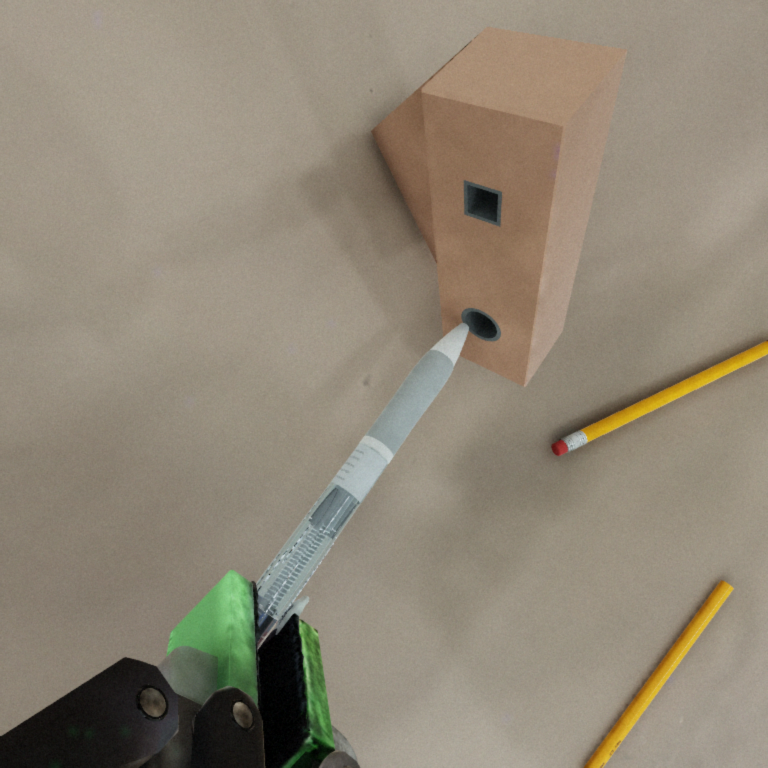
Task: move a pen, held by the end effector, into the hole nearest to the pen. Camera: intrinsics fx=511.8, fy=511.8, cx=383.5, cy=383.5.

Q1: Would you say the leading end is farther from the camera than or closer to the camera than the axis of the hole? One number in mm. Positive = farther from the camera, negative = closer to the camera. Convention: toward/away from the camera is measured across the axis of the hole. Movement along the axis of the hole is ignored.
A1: 5.8
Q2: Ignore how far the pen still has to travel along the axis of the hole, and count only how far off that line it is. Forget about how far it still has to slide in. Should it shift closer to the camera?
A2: Yes
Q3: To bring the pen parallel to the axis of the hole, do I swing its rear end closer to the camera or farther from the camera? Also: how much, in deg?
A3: Farther, 1 deg
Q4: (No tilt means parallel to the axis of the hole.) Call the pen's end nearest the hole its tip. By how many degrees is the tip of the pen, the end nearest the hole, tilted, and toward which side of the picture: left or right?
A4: 2° to the left
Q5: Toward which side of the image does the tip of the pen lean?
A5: Left
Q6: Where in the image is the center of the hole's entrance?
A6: [480, 325]
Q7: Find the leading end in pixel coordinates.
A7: [464, 326]
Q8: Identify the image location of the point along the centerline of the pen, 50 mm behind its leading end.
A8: [380, 444]
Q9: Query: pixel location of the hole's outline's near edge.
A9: [487, 316]
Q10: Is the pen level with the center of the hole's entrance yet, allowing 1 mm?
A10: Yes
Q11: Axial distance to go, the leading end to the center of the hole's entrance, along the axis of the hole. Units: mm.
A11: 0.3 mm
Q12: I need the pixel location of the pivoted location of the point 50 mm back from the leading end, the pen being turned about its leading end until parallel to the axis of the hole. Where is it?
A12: [376, 442]
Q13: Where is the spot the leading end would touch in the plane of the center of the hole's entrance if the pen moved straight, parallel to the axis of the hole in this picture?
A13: [465, 325]
